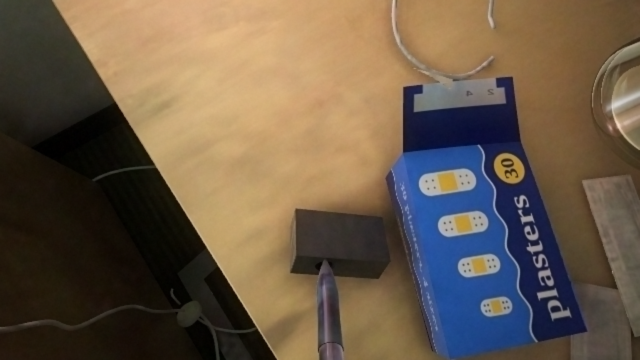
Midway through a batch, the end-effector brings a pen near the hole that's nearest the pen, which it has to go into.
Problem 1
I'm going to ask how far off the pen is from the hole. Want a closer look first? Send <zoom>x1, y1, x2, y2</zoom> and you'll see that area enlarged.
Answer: <zoom>270, 210, 390, 330</zoom>
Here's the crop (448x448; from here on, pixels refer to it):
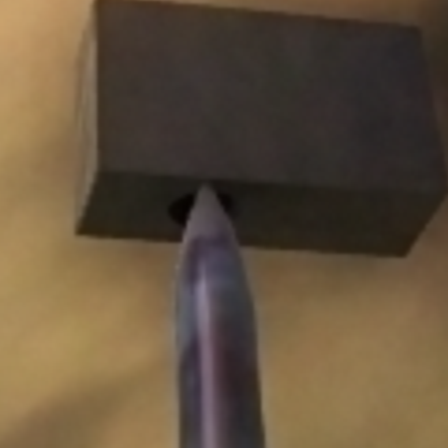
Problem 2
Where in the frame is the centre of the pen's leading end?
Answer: [206, 188]
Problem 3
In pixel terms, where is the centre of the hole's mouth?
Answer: [204, 210]
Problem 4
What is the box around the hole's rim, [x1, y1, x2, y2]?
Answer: [168, 191, 241, 228]
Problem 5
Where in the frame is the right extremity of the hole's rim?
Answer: [241, 207]
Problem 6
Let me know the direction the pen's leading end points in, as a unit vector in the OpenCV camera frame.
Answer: [-0.03, -0.52, 0.85]
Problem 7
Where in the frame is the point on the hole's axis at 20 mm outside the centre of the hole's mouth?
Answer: [214, 350]
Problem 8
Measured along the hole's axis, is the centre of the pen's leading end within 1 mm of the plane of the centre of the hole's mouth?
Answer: yes
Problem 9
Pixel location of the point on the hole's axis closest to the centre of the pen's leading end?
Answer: [205, 215]
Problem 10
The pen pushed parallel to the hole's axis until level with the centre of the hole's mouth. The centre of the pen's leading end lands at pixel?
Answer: [205, 183]
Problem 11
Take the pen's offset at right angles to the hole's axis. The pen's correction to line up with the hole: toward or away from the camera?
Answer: Away
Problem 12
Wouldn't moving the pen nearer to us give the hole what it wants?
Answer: No
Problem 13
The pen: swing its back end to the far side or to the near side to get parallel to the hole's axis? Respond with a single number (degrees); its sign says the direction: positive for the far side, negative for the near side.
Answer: +17.2
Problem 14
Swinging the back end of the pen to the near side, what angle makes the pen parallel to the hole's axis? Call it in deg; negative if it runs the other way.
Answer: -17.2
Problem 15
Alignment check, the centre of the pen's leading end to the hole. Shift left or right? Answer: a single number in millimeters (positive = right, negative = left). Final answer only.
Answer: 0
